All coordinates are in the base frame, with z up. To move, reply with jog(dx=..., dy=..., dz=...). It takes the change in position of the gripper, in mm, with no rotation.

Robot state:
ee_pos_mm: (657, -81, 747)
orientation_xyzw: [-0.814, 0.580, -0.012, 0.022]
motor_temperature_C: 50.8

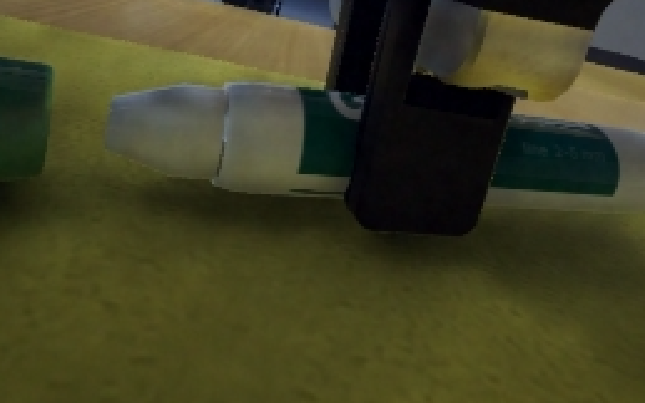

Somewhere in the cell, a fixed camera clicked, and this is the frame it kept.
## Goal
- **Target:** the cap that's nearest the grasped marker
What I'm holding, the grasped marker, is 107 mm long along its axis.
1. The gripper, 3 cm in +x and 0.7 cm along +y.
jog(dx=30, dy=7, dz=0)
